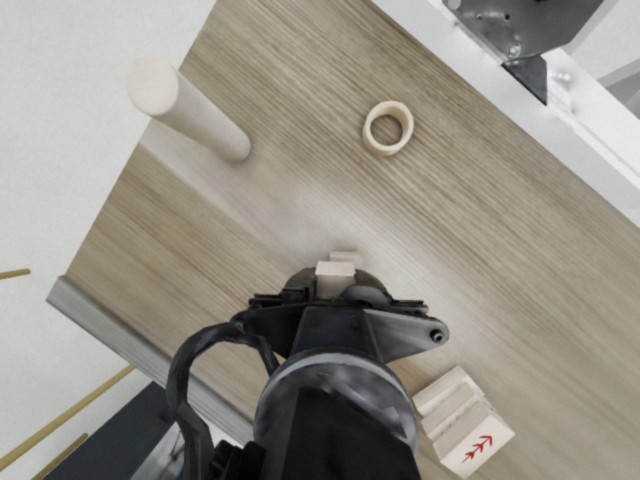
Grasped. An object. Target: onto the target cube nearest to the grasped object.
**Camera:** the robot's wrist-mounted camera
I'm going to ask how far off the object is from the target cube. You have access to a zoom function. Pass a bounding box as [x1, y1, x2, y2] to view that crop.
[280, 230, 380, 330]
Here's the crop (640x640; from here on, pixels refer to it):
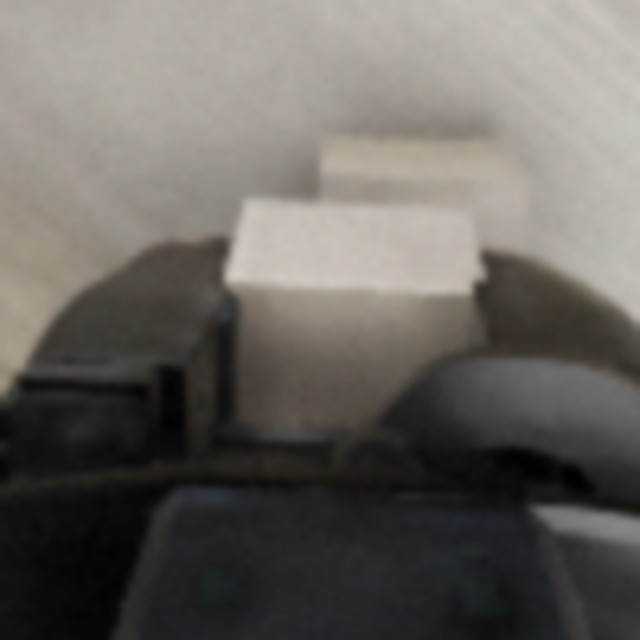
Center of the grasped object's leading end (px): (351, 307)
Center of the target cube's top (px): (421, 280)
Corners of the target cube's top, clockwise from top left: (318, 172), (533, 179), (524, 386), (312, 377)
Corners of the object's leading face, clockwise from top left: (244, 198), (467, 208), (456, 414), (241, 402)
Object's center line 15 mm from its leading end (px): (351, 357)
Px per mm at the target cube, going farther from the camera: 7.2
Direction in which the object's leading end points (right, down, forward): [0.08, -0.20, 0.98]
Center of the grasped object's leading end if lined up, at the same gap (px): (425, 296)
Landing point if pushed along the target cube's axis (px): (351, 291)
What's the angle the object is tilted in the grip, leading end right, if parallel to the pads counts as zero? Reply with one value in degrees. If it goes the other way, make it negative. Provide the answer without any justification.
0
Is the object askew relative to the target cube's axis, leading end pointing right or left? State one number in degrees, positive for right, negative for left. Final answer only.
+1
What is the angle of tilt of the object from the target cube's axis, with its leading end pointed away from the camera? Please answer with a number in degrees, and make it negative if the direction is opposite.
-5
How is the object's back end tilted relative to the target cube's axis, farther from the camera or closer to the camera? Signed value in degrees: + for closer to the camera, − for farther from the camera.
-5
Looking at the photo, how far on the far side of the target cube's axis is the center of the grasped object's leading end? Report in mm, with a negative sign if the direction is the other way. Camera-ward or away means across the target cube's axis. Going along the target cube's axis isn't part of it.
+0.5
